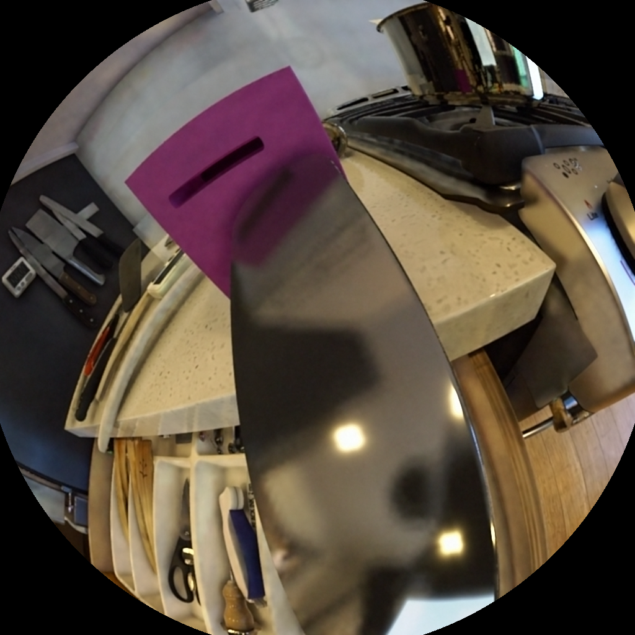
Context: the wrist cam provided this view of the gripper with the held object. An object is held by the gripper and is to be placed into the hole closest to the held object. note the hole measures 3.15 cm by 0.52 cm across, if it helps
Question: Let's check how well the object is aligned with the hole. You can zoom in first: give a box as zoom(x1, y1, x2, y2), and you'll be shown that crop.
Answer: zoom(60, 10, 450, 400)
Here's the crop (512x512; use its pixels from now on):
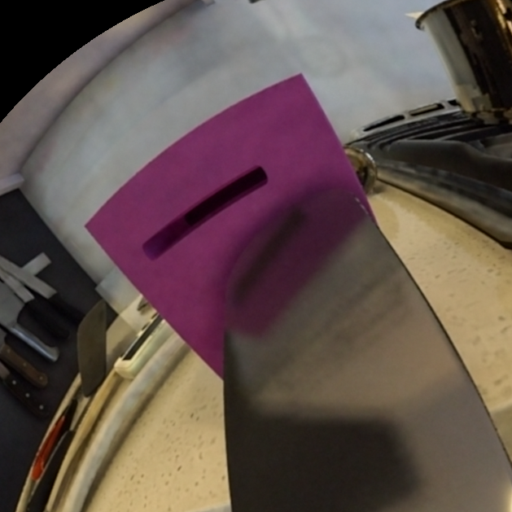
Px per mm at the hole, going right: 4.6
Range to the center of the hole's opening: 6.9 cm
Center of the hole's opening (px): (200, 213)
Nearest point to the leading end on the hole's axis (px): (193, 218)
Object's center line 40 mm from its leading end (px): (312, 389)
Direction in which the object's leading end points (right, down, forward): [-0.21, -0.85, 0.48]

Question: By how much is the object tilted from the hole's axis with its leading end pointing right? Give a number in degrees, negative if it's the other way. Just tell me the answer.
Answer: -1.2

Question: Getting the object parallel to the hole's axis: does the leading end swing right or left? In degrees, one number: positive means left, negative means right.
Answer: -1.2

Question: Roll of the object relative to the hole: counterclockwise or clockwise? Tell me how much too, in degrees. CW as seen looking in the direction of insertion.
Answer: Counterclockwise, 11.5°

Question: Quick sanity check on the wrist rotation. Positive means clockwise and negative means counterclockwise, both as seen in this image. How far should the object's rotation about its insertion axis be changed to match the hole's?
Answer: 11.5°
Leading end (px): (280, 216)

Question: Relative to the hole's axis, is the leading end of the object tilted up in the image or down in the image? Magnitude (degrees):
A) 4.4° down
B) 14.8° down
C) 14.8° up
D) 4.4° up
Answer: C
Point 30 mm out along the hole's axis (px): (152, 252)
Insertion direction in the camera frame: [-0.20, -0.70, 0.69]
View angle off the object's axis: 24.5°
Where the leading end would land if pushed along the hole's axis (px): (279, 211)
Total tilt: 14.9°
